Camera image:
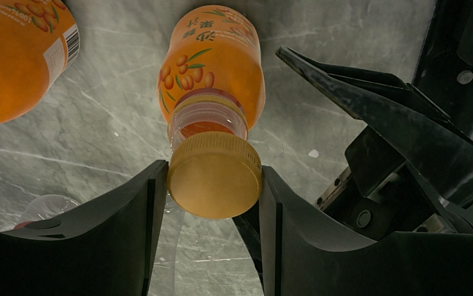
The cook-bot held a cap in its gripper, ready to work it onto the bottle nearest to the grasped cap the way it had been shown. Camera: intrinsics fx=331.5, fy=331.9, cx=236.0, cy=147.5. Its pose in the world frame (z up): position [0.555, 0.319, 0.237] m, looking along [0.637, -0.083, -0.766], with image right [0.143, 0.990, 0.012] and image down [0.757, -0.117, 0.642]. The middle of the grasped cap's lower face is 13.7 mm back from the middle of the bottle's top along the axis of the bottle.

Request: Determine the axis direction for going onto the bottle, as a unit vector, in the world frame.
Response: [0.00, 0.00, -1.00]
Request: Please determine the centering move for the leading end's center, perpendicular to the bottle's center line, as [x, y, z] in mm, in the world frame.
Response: [-0.9, -4.9, 0.0]
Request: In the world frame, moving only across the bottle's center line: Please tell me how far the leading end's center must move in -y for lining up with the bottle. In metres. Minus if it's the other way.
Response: 0.0049
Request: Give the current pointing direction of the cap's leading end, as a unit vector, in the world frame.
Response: [0.05, 0.02, -1.00]
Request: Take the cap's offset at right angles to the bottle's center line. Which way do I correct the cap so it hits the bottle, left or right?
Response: left
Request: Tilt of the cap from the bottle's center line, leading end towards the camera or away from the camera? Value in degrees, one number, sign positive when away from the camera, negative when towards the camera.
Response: 2
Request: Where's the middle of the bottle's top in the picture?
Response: (206, 148)
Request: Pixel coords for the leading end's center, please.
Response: (216, 168)
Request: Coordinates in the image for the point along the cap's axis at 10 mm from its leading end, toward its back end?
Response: (214, 184)
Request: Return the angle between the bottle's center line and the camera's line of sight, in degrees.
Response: 40 degrees
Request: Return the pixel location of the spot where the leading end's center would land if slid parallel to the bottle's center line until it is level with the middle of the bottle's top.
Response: (217, 148)
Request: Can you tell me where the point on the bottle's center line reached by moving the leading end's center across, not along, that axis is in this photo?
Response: (204, 168)
